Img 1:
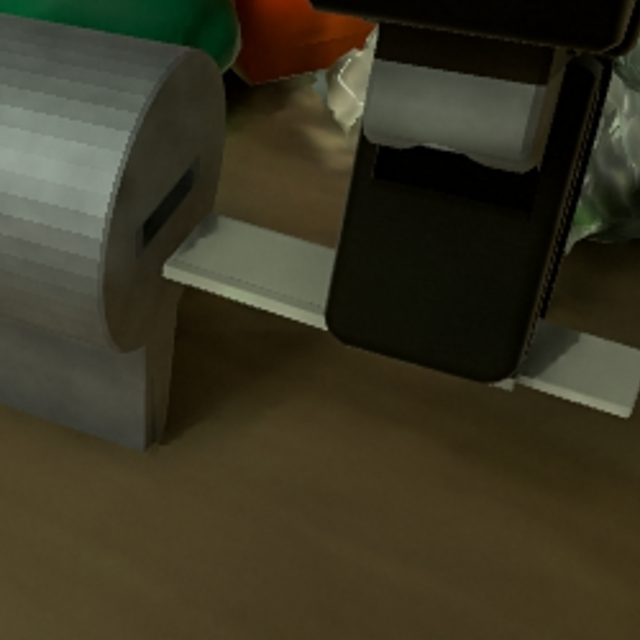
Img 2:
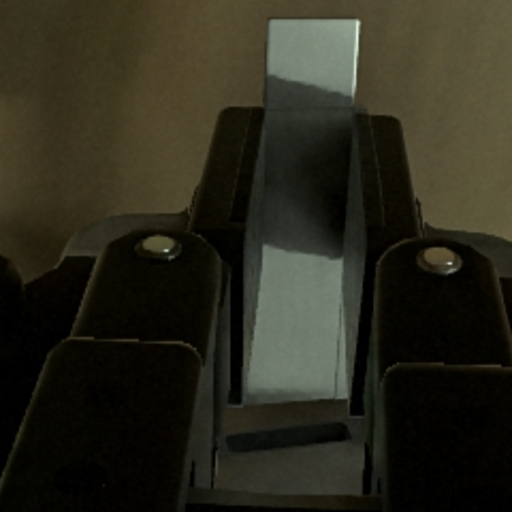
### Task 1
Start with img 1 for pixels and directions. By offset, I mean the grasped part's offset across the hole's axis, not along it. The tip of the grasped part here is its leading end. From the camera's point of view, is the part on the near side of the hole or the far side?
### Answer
The far side.
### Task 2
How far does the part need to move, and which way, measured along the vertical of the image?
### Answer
4.3 mm toward the top
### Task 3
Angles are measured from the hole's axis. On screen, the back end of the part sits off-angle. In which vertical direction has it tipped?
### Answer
Down
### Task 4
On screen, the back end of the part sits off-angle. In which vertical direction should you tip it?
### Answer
Up
